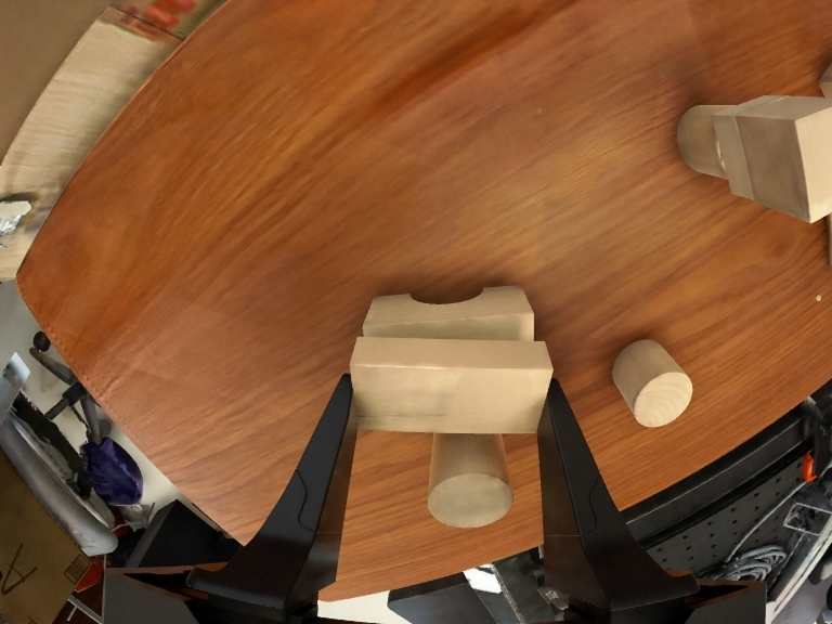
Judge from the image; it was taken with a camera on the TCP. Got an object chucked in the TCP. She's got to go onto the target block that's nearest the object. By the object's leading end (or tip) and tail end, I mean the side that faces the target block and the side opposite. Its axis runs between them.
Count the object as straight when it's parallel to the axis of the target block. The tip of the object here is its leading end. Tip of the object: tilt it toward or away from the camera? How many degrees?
Away, 9°

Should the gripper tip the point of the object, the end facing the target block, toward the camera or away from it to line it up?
Away from it

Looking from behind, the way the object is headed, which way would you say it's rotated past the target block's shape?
Clockwise.

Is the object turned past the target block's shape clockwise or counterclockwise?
clockwise

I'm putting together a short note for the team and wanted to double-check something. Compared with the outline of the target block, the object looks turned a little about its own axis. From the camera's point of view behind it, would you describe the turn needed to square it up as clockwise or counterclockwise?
Counterclockwise
